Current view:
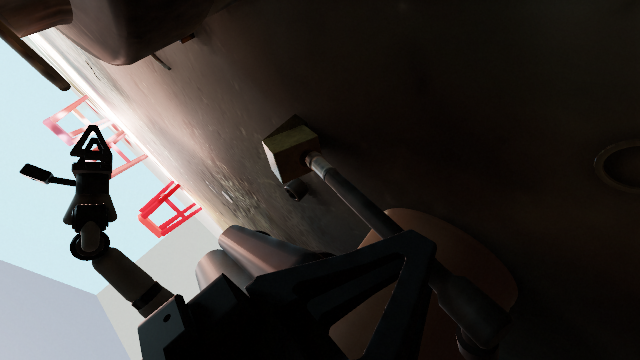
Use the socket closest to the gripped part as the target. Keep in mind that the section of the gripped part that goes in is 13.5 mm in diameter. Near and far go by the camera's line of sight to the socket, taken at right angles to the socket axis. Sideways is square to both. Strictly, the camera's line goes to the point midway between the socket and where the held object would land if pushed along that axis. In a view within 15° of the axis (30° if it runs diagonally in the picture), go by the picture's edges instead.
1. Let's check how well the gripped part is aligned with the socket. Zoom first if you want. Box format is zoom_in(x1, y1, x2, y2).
zoom_in(260, 120, 360, 220)
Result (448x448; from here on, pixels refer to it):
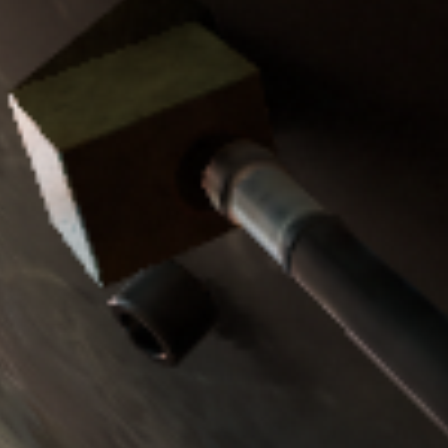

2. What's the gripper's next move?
Shift the gripped part 2.4 mm toward the bottom of the picture and 1.8 mm away from the viewer. Then push it straight in.

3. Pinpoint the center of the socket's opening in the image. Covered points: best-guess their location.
(215, 172)

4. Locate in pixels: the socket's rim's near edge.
(188, 147)

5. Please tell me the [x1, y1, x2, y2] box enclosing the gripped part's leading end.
[201, 137, 268, 206]

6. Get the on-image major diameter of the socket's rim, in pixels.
88

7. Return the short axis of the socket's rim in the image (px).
71

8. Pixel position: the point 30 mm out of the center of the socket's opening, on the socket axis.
(293, 246)

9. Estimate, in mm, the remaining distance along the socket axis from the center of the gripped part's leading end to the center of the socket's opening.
6.8 mm

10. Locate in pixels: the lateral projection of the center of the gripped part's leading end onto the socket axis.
(231, 187)

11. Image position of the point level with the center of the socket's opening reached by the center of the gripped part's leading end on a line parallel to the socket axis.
(219, 157)

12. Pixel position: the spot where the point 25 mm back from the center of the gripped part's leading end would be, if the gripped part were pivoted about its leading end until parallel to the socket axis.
(302, 235)
